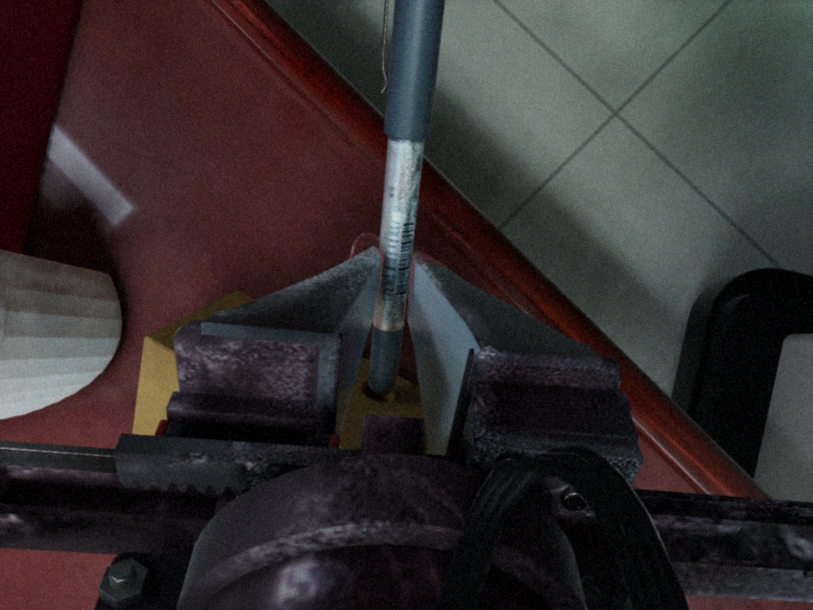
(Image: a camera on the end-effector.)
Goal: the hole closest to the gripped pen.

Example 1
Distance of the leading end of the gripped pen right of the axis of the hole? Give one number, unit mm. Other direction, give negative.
0.8
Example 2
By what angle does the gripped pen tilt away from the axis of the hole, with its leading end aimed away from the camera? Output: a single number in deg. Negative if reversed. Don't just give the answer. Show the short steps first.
If it were straight, the gripped pen would be seen about 55° from end-on
It's seen about 56° from end-on
Its tail end leans 56 - 55 = 1° farther from the camera, so its leading end points closer to the camera
So: -1
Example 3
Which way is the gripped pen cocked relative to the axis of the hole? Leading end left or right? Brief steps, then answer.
Leading end at (382, 387)
50 mm back along its center line: (397, 235)
If it were straight, that would be at (429, 244)
The difference has a component of 33.7 px left
At about 3.64 px/mm, that's 33.7 / 3.64 = 9.3 mm
Its tail end leans asin(9.3 / 50) = 11° that way, so its leading end points right
So: Right
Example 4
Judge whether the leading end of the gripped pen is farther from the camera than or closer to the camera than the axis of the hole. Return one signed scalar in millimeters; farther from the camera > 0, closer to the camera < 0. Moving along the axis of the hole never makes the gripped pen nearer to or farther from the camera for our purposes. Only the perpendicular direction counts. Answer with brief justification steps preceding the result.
Leading end at (382, 387), hole at (378, 390)
Gap along the axis ≈ 4.5 mm
Pushed straight in, it lands at (378, 398)
Its miss has a component of 7.3 px closer to the camera
Scale that way ≈ 1.87 px/mm
Offset = 7.3 / 1.87 = 3.9 mm
So: -3.9
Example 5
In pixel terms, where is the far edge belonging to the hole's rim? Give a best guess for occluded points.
(381, 381)
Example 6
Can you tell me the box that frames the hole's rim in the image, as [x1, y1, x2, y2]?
[361, 380, 395, 402]
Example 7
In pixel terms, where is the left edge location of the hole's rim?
(361, 385)
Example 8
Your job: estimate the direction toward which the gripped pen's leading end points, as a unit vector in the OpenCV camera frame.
[-0.10, 0.89, 0.45]
